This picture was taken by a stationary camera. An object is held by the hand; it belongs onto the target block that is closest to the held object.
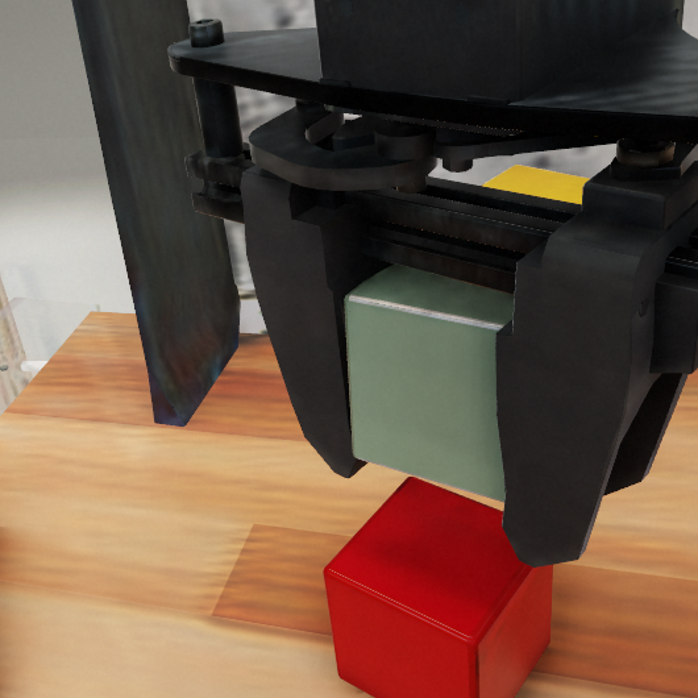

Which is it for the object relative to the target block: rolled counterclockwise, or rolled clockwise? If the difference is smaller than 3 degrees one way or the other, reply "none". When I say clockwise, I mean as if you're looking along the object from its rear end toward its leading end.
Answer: Counterclockwise
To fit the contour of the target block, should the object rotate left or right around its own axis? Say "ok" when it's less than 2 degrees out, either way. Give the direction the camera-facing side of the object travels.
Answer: Left
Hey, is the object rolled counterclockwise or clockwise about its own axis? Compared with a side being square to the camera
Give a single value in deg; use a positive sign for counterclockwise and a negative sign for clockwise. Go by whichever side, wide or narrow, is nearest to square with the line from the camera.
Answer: -22.4
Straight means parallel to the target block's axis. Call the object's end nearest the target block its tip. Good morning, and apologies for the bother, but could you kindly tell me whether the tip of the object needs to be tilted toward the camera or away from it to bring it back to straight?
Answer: Away
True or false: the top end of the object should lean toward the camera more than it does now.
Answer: True
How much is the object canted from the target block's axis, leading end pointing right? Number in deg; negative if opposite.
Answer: -2.3
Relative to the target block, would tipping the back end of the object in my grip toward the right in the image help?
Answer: No
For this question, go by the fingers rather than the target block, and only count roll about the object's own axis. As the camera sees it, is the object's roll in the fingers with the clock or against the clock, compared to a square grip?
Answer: against the clock
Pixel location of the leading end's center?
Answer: (476, 436)
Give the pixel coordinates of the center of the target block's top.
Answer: (437, 548)
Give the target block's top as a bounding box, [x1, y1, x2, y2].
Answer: [318, 471, 556, 643]
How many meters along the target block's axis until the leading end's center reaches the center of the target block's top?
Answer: 0.0244 m
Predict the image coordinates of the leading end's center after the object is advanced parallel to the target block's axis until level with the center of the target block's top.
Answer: (479, 546)
